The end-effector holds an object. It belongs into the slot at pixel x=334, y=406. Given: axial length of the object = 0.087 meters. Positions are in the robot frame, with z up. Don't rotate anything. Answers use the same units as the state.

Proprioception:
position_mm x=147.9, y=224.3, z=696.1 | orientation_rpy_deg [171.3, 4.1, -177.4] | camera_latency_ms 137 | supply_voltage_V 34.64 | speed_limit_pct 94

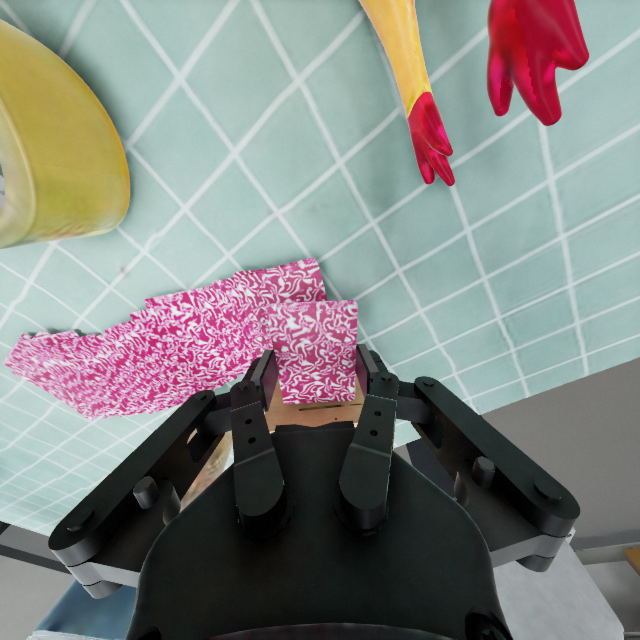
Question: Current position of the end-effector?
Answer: x=147.9, y=224.3, z=696.1

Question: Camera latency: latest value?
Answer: 137 ms
